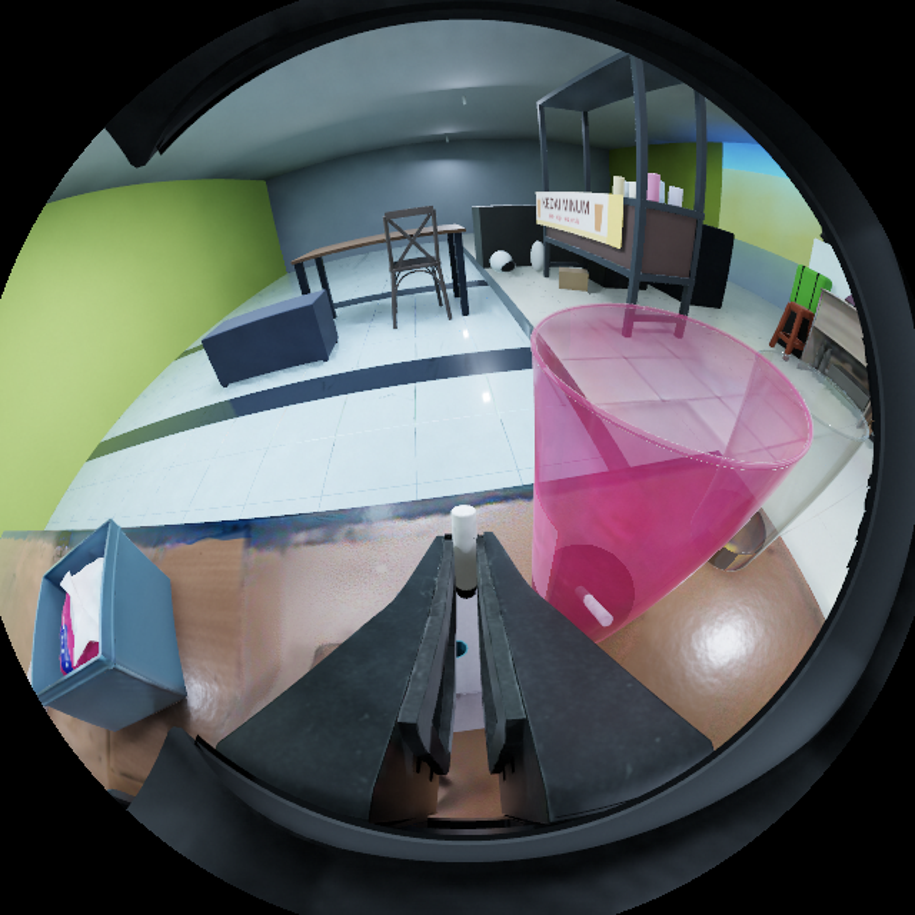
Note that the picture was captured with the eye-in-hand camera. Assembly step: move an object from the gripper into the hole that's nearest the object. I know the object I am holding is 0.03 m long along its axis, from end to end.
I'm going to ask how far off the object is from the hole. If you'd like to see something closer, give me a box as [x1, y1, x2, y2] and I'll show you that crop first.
[350, 500, 600, 750]
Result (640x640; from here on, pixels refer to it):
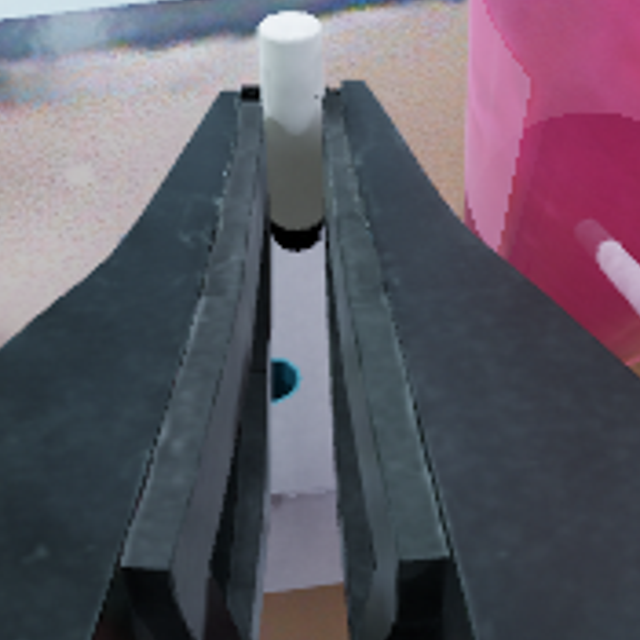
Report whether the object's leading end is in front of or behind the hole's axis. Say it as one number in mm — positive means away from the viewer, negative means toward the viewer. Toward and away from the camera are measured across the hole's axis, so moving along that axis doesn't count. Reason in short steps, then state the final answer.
Leading end at (296, 246), hole at (270, 380)
Gap along the axis ≈ 32.2 mm
Pushed straight in, it lands at (300, 410)
Its miss has a component of 31.7 px toward the viewer
Scale that way ≈ 5.05 px/mm
Offset = 31.7 / 5.05 = 6.3 mm
Answer: -6.3
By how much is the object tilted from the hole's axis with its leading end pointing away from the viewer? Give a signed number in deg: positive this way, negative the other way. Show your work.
If it were straight, the object would be seen about 50° from end-on
It's seen about 48° from end-on
Its back end leans 50 - 48 = 2° toward the viewer, so its leading end points away from the viewer
Answer: +2
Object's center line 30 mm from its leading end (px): (288, 26)
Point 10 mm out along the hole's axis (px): (267, 335)
